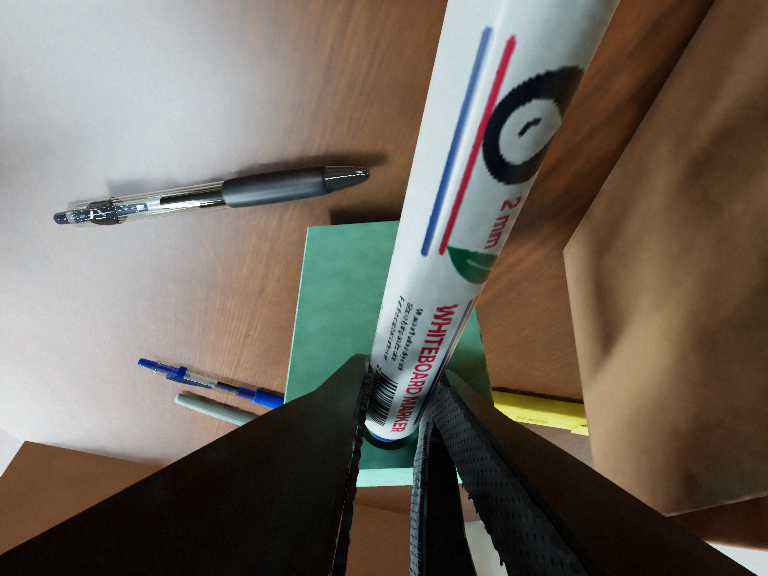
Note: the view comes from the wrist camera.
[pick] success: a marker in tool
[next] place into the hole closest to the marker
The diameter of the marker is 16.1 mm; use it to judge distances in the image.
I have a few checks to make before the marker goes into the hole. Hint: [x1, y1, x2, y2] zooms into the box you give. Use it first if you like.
[260, 290, 530, 560]
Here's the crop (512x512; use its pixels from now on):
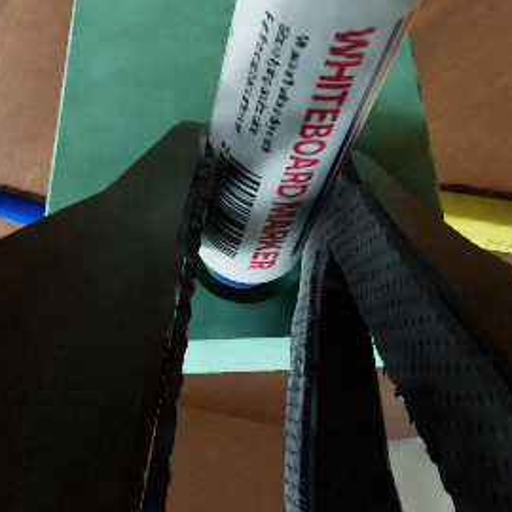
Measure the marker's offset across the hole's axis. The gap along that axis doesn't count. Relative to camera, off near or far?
Near
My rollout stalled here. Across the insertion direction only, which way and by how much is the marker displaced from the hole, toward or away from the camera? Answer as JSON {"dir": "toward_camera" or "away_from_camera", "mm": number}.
{"dir": "toward_camera", "mm": 2}
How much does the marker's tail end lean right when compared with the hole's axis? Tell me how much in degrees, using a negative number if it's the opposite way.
13
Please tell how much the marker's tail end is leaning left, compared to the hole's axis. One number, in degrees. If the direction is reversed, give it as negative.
-13
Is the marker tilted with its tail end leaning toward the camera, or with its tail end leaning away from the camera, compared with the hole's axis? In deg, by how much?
away, 2°
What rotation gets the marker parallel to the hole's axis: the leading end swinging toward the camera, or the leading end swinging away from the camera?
away
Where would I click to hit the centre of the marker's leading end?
(239, 250)
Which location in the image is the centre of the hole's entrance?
(247, 237)
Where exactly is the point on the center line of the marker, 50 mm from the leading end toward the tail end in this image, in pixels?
(312, 39)
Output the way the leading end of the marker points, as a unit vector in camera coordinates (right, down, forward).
[-0.14, 0.65, 0.74]
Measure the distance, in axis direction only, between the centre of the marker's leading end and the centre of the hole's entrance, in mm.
1 mm
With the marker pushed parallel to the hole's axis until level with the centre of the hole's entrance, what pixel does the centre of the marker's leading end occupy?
(240, 253)
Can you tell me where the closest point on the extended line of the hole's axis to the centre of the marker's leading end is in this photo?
(246, 234)
